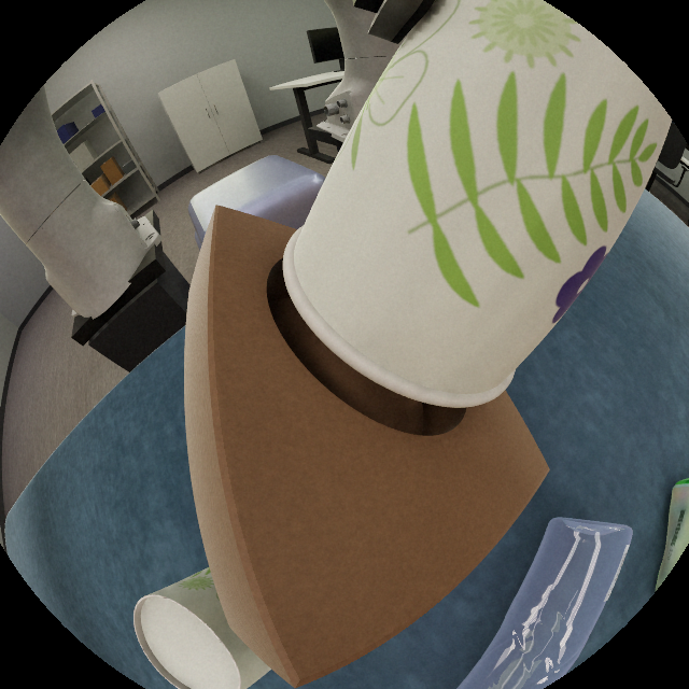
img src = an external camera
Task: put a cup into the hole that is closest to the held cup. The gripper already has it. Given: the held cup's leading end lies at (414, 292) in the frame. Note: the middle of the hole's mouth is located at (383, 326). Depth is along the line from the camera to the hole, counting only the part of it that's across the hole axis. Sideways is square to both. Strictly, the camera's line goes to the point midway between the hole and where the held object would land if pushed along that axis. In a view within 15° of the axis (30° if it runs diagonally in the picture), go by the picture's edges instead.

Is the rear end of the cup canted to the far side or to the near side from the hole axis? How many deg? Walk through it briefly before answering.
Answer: If it were straight, the cup would be seen about 74° from end-on
It's seen about 59° from end-on
Its rear end leans 74 - 59 = 15° to the near side, so its leading end points to the far side
Answer: 15 degrees to the near side

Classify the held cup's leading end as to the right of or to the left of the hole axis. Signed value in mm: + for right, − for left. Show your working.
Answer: Leading end at (414, 292), hole at (383, 326)
Gap along the axis ≈ 15.1 mm
Pushed straight in, it lands at (383, 327)
Its miss has a component of 0.9 px right
Scale that way ≈ 3.19 px/mm
Offset = 0.9 / 3.19 = 0.3 mm
Answer: 0.3

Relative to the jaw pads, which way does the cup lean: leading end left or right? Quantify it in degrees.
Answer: 0 degrees

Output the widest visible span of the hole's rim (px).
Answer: 244

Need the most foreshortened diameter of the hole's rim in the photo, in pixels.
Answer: 120

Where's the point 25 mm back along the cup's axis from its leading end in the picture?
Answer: (459, 221)

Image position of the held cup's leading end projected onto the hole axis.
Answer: (413, 291)

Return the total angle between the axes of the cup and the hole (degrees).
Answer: 16
